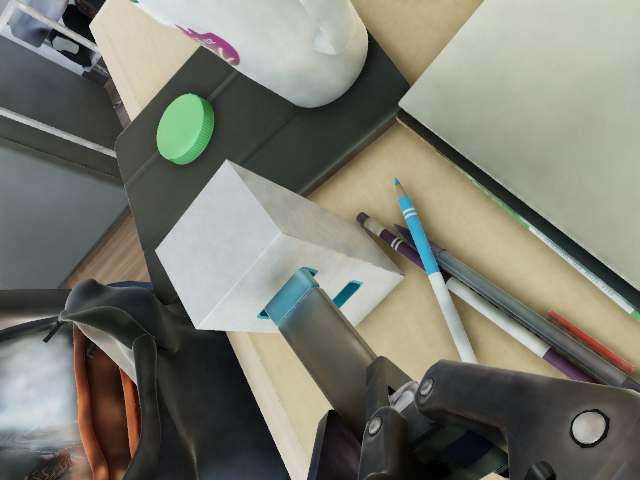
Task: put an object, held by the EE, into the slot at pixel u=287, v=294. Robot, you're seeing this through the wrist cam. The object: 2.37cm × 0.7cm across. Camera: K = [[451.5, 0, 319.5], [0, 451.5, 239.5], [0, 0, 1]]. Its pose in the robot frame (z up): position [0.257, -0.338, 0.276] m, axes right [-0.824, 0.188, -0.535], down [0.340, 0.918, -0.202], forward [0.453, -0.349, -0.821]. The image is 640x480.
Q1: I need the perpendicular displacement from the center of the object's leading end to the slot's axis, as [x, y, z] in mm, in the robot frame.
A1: [6.8, 3.5, -15.3]
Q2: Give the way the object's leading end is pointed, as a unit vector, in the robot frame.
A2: [0.48, -0.88, 0.02]
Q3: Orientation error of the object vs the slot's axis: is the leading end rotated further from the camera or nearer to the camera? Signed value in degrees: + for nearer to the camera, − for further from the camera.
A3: 0
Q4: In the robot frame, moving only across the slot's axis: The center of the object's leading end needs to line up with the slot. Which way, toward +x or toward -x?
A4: +x
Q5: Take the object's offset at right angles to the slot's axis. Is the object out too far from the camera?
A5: No
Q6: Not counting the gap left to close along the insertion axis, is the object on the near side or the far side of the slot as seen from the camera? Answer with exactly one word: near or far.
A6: near
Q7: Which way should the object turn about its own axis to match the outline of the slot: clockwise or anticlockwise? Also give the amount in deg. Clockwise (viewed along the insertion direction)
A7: 1 degree anticlockwise
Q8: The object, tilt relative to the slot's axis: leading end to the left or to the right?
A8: Left
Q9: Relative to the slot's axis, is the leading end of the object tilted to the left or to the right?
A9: Left
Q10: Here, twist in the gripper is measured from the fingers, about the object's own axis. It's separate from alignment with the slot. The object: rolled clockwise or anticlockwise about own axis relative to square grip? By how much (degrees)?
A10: 2 degrees clockwise
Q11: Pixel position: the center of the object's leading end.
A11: x=284, y=288
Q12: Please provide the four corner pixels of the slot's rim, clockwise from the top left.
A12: x=300, y=268, x=316, y=273, x=275, y=317, x=258, y=315
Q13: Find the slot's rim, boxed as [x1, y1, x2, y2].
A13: [258, 268, 316, 317]
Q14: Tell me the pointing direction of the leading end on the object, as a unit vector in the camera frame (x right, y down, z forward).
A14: [-0.57, -0.65, 0.50]
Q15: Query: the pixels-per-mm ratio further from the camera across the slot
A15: 1.1
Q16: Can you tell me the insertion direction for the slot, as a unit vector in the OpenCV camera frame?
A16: [-0.54, -0.66, 0.52]
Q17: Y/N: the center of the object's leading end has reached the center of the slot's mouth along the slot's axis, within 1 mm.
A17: No
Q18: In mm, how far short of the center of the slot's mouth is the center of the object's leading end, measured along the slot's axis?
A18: 6 mm
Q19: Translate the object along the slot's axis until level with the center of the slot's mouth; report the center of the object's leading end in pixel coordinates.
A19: x=277, y=277
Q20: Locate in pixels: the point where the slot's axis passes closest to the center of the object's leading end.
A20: x=294, y=304
